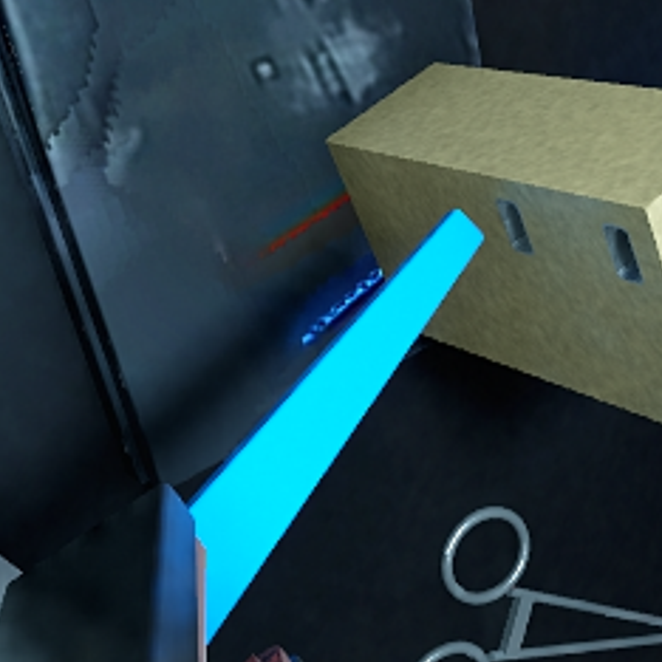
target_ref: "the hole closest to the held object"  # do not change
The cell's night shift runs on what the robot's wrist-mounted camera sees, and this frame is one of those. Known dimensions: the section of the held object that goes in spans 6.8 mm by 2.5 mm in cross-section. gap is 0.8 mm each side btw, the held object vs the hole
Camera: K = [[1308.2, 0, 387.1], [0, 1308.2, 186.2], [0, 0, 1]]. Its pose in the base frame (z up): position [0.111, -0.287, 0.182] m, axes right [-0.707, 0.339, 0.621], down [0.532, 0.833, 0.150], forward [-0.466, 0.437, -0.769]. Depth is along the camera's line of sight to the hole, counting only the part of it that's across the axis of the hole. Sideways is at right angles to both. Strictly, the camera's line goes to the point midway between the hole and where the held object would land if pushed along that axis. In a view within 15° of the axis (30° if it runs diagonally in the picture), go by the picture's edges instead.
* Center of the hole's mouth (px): (514, 227)
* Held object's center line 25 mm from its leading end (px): (380, 334)
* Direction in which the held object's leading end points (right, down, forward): [0.47, -0.53, 0.70]
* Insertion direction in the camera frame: [0.71, -0.53, 0.47]
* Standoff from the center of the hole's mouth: 6.4 mm
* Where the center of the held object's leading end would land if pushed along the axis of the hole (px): (499, 197)
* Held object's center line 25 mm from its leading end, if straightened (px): (335, 329)
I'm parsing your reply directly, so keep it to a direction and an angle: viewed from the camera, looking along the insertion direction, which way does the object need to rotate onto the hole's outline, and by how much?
clockwise 17°
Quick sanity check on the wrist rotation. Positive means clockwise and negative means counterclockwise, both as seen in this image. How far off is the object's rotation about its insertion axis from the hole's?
-17°
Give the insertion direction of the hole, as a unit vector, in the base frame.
[-1.00, 0.00, 0.00]
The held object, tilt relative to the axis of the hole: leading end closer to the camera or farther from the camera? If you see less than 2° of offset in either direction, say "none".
Farther
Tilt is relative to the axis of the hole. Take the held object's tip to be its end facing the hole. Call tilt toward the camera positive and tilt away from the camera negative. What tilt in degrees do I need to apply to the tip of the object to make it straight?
+17°
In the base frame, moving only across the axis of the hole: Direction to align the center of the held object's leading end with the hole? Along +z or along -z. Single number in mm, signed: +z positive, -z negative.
1.1
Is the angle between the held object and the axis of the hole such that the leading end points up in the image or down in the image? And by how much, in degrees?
9° up
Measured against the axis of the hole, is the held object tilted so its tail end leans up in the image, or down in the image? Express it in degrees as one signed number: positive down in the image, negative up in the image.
9
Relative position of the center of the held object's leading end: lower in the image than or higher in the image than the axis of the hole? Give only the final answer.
Higher
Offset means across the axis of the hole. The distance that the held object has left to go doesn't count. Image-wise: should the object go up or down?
Down
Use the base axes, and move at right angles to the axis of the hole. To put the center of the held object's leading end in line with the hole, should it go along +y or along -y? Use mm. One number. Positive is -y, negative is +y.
-4.8
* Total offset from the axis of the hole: 4.9 mm
